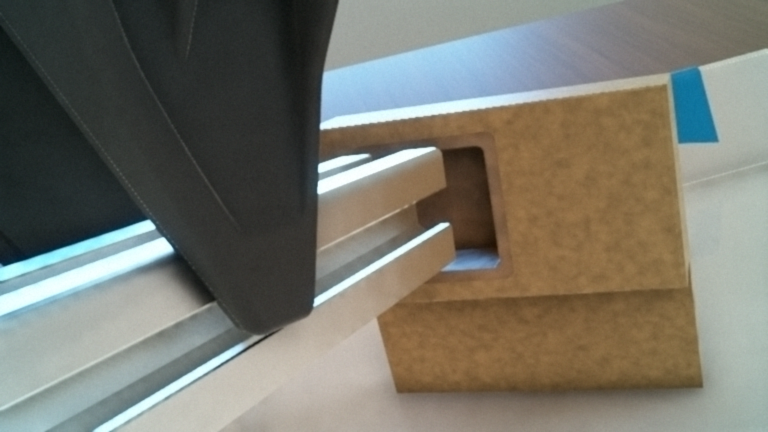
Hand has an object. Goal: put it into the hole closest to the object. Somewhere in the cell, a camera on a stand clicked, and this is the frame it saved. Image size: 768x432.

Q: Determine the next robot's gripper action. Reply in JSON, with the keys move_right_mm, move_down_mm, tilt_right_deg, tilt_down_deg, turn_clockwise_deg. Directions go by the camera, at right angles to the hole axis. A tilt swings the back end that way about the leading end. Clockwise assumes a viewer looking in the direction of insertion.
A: {"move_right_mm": 2.6, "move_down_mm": 3.9, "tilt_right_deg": 6, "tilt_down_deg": 2, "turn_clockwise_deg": 0}
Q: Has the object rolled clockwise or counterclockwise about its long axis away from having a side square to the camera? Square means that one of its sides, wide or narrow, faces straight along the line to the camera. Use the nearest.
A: clockwise
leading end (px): x=395, y=209
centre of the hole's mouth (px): x=431, y=212
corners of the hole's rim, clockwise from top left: x=364, y=158, x=482, y=144, x=500, y=267, x=384, y=274
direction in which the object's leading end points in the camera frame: [0.41, -0.20, 0.89]
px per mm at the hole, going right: 5.1
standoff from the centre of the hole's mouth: 1.4 cm
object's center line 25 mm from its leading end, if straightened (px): x=344, y=250
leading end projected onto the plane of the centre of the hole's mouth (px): x=418, y=191
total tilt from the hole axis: 6 degrees
